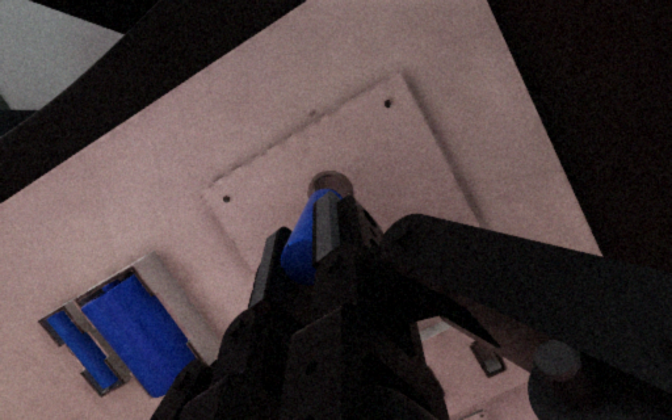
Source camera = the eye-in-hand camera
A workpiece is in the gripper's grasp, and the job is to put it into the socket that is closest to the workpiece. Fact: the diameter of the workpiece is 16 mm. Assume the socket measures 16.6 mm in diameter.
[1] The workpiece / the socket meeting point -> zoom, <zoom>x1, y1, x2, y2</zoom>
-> <zoom>270, 140, 410, 280</zoom>
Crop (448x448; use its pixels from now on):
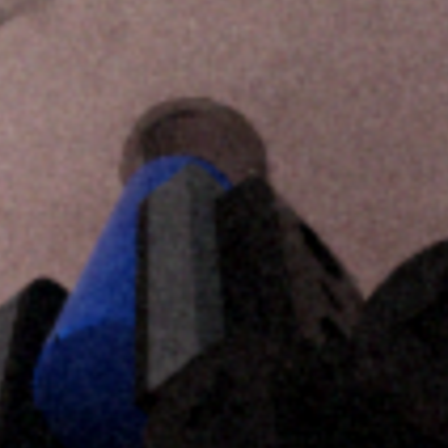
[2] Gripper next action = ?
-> Swing the workpiece's rear end 3 degrees right and 7 degrees up in the image, pivoting on its leading end. Then guide it straight in.
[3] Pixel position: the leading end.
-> [180, 212]
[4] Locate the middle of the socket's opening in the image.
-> [194, 172]
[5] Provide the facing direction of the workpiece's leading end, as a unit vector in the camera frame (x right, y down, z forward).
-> [0.10, -0.35, 0.93]
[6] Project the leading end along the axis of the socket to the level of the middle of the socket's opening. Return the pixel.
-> [192, 171]
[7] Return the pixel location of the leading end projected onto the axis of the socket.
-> [184, 213]
